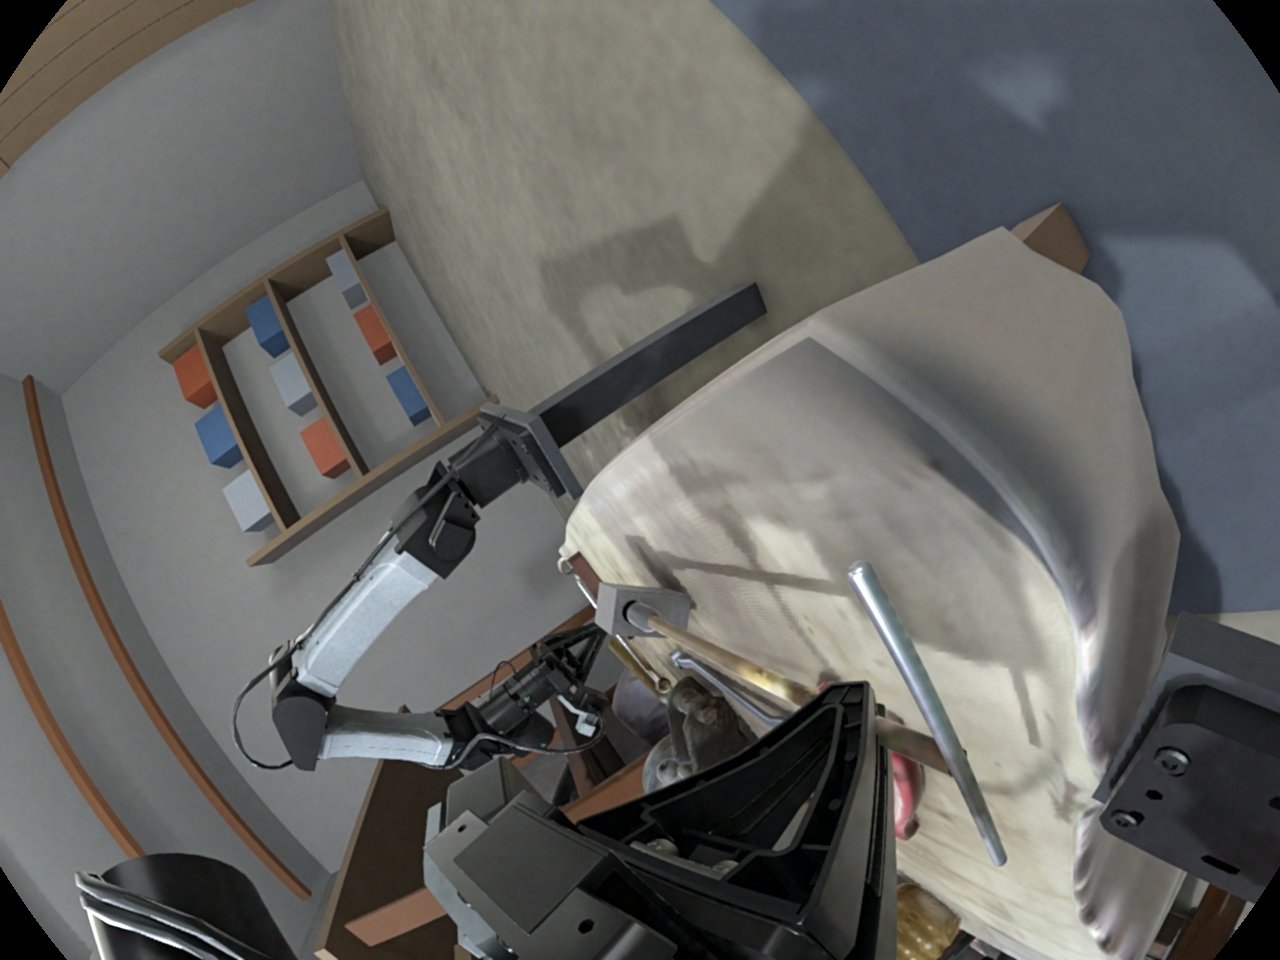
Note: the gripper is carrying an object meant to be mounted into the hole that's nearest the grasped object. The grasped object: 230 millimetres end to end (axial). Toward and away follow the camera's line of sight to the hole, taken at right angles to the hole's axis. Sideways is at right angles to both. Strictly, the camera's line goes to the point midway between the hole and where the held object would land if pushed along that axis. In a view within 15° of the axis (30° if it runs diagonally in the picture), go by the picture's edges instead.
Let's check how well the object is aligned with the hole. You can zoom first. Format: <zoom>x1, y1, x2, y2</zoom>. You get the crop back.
<zoom>600, 570, 700, 670</zoom>
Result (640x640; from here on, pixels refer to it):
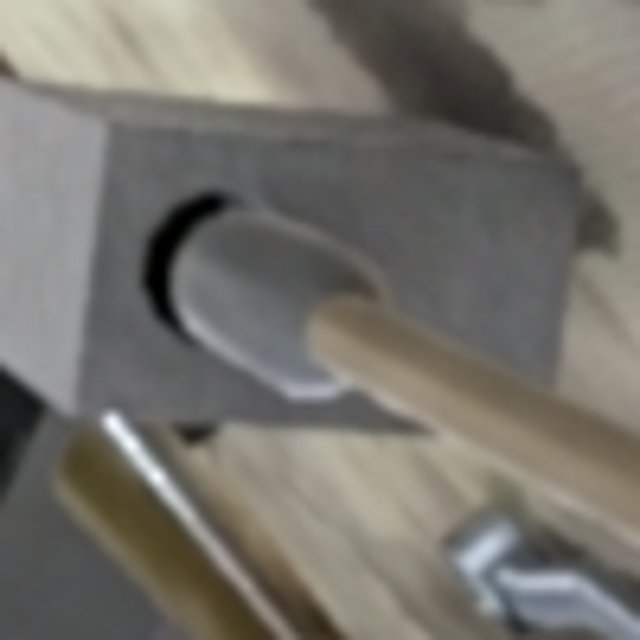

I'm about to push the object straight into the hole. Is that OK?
Yes. It's lined up and straight, so push it straight in.
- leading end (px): (243, 280)
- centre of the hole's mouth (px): (218, 268)
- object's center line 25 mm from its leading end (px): (332, 327)
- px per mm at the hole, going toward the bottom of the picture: 10.3
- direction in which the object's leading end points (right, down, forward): [-0.31, 0.08, 0.95]
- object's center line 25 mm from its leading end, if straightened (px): (330, 324)
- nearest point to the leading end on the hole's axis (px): (244, 282)
